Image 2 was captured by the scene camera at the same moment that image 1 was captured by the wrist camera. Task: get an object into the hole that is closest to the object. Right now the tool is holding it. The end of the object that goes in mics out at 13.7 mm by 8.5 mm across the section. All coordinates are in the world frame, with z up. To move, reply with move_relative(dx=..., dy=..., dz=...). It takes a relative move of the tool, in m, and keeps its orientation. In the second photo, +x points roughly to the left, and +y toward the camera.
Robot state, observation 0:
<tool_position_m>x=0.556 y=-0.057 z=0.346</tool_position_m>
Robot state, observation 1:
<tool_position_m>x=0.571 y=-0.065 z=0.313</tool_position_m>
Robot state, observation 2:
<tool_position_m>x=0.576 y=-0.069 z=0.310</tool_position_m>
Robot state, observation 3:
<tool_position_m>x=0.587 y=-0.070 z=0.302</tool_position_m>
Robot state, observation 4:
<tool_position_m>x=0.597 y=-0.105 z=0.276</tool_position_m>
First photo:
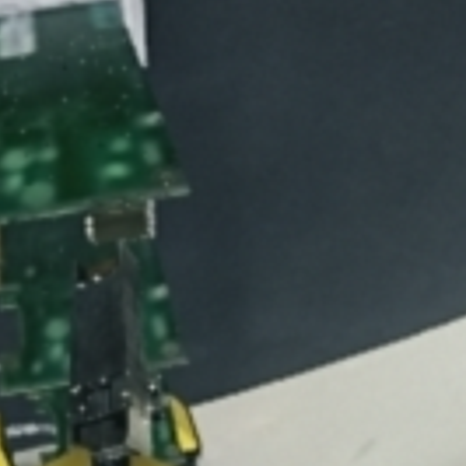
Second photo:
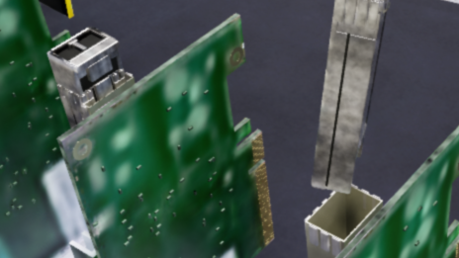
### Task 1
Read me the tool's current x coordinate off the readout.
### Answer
0.597 m

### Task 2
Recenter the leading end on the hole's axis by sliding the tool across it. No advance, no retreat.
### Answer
move_relative(dx=-0.002, dy=0.007, dz=0.000)

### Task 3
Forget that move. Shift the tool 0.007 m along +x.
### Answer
move_relative(dx=0.007, dy=0.000, dz=0.000)
